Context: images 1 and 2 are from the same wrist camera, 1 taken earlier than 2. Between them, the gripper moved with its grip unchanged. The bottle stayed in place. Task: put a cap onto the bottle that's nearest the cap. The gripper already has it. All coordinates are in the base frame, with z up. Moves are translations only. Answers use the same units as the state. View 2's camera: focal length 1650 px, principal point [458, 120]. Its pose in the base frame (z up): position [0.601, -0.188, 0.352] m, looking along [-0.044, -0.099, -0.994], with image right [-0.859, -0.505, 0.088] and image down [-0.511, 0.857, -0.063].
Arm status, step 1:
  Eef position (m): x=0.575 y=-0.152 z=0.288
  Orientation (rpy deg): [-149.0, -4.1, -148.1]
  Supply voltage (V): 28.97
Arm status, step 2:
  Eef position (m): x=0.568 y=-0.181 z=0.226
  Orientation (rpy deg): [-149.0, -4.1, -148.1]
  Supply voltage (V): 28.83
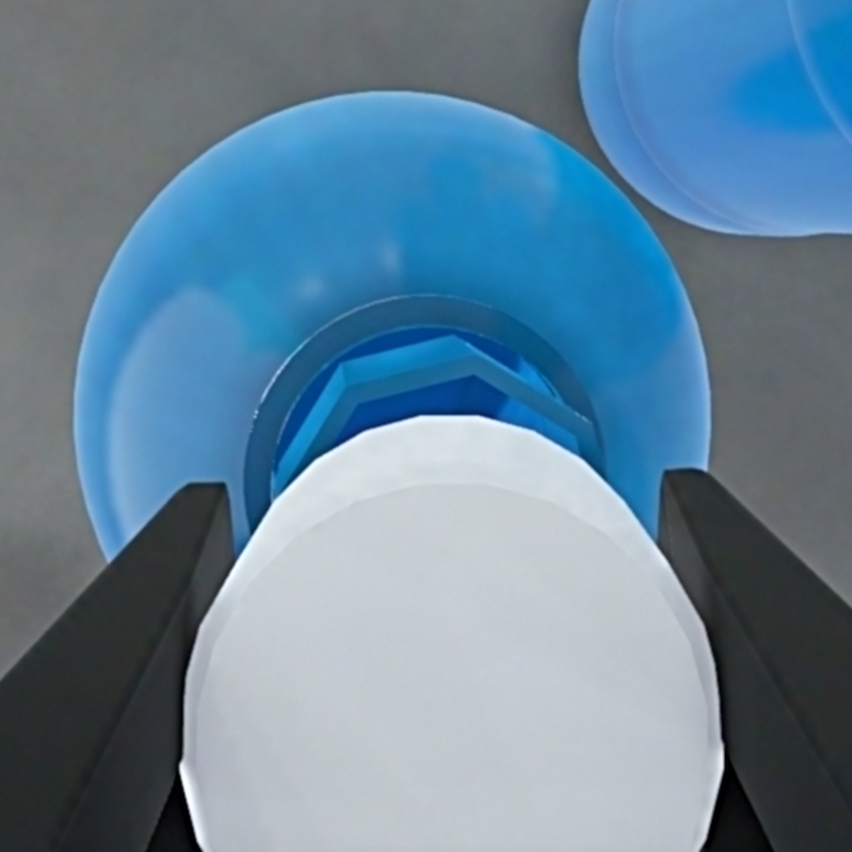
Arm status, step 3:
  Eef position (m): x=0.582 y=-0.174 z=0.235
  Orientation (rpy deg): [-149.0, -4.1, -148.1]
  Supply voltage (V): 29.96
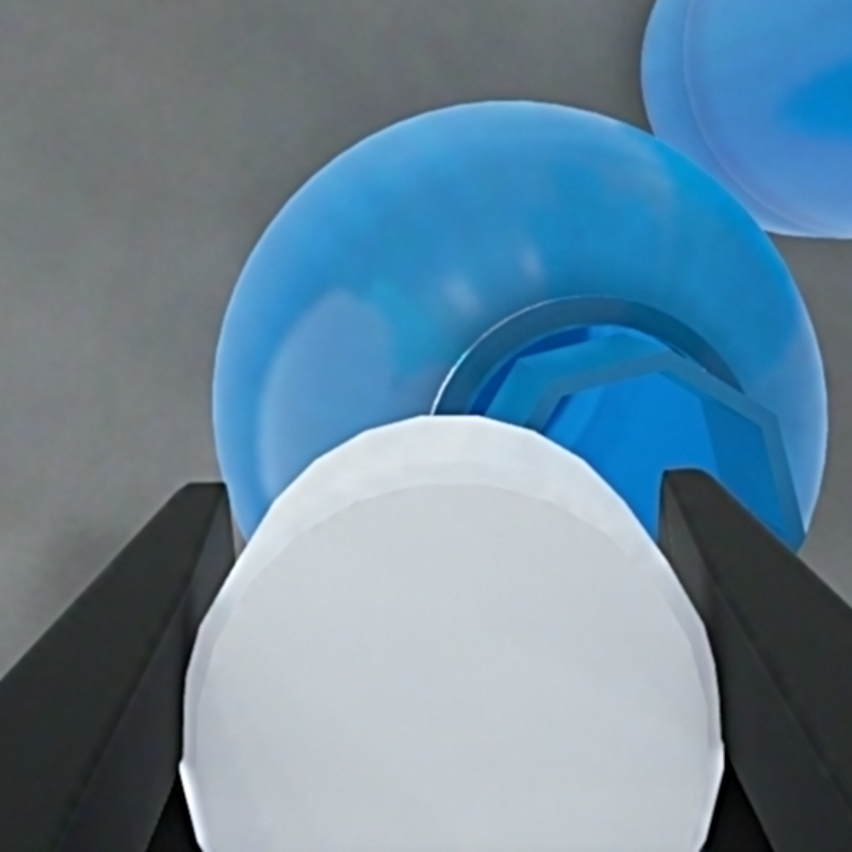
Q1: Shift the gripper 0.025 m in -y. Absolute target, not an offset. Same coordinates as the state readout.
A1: x=0.582 y=-0.199 z=0.235

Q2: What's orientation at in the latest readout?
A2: [-149.0, -4.1, -148.1]

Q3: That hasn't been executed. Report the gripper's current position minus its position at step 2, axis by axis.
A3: x=0.014 y=0.007 z=0.009
